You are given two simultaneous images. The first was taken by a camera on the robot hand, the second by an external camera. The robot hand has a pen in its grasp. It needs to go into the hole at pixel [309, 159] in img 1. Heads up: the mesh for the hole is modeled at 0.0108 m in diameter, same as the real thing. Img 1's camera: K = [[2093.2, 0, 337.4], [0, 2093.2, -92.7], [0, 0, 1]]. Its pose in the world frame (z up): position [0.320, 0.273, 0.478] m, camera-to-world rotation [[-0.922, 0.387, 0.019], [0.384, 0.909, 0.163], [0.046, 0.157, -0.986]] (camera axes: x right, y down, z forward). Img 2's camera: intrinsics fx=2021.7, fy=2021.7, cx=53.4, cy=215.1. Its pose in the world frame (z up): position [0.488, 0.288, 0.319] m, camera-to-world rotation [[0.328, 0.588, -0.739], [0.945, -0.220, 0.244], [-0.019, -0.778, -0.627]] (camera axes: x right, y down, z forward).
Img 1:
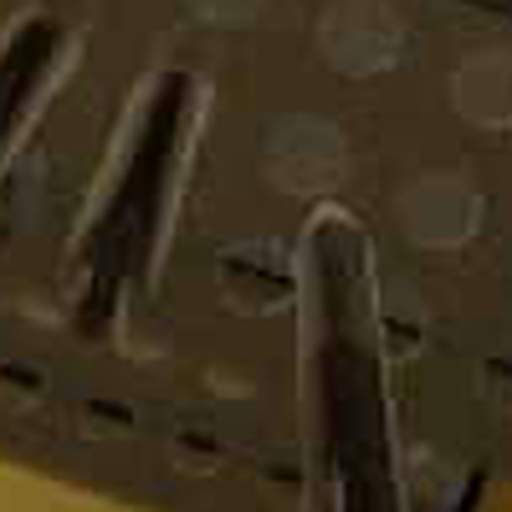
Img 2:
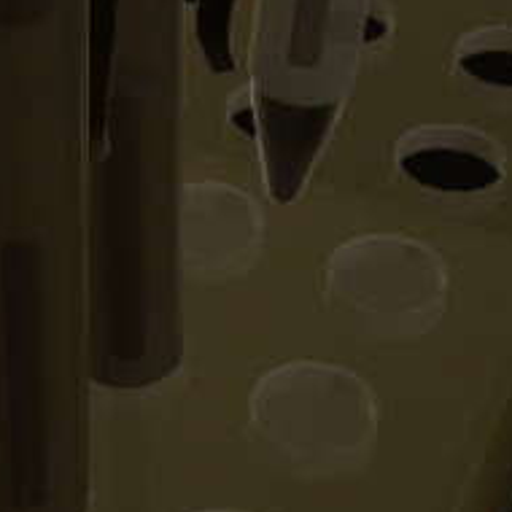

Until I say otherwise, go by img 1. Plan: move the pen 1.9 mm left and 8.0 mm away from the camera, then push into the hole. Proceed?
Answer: Not yet. That move goes the wrong way. Tilt the pen's back end 4° toward the camera, pivoting on its leading end. Move the pen 1.9 mm left and 8.0 mm toward the camera. Then slide it straight in.
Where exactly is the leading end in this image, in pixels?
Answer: (329, 212)
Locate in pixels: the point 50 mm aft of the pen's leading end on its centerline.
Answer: (342, 366)
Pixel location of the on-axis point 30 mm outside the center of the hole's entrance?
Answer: (316, 224)
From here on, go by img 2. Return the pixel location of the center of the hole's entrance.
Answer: (206, 219)
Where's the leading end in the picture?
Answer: (282, 196)
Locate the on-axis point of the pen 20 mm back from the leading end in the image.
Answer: (307, 34)
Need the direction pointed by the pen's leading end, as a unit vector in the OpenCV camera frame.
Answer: [-0.05, 0.77, 0.64]
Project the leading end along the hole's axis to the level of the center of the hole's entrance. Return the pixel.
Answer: (281, 203)
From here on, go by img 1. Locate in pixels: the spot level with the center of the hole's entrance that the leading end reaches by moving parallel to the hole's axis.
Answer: (329, 211)
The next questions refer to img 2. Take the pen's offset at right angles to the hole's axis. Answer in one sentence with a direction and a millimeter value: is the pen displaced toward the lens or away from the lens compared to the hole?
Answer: It is displaced 3.2 mm away from the lens.
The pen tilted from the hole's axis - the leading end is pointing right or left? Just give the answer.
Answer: left
